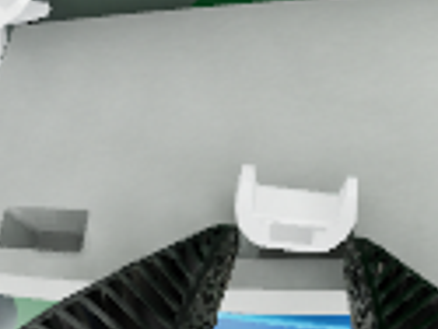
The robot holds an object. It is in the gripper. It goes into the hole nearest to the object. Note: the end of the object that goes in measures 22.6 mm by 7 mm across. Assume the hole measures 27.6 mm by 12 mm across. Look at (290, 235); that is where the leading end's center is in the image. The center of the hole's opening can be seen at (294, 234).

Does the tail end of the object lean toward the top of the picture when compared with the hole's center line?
No

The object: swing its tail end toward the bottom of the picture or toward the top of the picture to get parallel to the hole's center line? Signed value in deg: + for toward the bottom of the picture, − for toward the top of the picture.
-3

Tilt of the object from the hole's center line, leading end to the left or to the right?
Left

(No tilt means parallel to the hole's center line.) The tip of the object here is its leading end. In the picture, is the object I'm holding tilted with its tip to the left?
Yes

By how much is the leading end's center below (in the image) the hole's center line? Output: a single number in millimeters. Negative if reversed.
1.9

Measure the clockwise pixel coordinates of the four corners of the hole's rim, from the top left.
(239, 211), (355, 209), (354, 259), (233, 259)

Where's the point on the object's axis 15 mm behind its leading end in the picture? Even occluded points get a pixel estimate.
(294, 213)

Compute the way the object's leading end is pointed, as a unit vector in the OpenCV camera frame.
[-0.10, 0.53, 0.84]

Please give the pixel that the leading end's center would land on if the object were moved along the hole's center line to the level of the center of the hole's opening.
(295, 242)

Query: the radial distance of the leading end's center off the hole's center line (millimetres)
1.9

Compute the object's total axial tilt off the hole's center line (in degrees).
16
